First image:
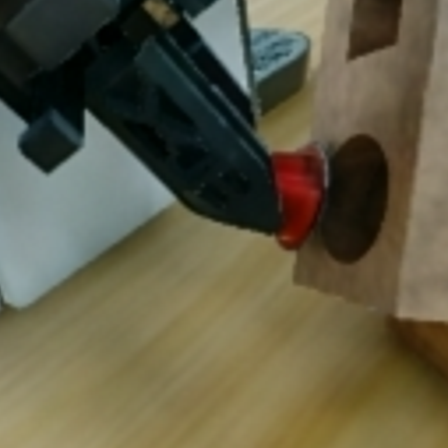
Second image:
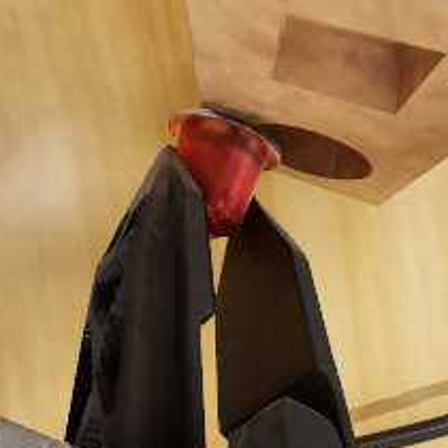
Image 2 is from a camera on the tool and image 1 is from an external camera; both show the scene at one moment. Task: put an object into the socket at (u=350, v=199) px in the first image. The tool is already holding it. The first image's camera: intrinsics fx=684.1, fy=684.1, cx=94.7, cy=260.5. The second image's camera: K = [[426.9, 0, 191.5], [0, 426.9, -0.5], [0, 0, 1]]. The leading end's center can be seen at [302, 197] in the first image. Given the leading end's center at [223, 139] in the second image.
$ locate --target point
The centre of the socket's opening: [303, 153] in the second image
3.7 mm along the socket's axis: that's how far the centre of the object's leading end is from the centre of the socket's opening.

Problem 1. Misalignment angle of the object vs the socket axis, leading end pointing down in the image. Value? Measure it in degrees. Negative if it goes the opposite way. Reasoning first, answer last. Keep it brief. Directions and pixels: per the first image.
Leading end at [302, 197]
10 mm back along its center line: [274, 191]
If it were straight, that would be at [274, 194]
The difference has a component of 3.0 px up in the image
At about 3.06 px/mm, that's 3.0 / 3.06 = 1.0 mm
Its back end leans asin(1.0 / 10) = 6° that way, so its leading end points down in the image
Answer: 6

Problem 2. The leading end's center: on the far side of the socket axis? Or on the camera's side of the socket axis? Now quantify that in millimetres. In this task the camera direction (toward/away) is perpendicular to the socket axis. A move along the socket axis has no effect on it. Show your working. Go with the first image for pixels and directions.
The first image: leading end at [302, 197], socket at [350, 199]
The second image: leading end at [223, 139], socket at [303, 153]
Let g be the gap along the axis, d the offset away from the first image's camera, and s the offset downward in the first image
s ≈ 0.9 mm
In the first image it looks 15.0 mm out along the axis: 0.88 g + 0.48 d = 15.0
In the second image it looks -24.5 mm across the axis (right is positive): -0.99 d - 0.11 s = -24.5
Solving: g = 3.6 mm, d = 24.6 mm
Answer: 24.6 mm to the far side
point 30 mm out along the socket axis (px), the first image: [255, 189]
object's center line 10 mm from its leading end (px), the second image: [213, 169]
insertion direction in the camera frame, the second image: [0.34, -0.77, 0.54]
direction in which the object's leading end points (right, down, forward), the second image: [0.33, -0.72, 0.61]
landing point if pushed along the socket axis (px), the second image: [226, 128]
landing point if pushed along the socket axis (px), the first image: [313, 198]
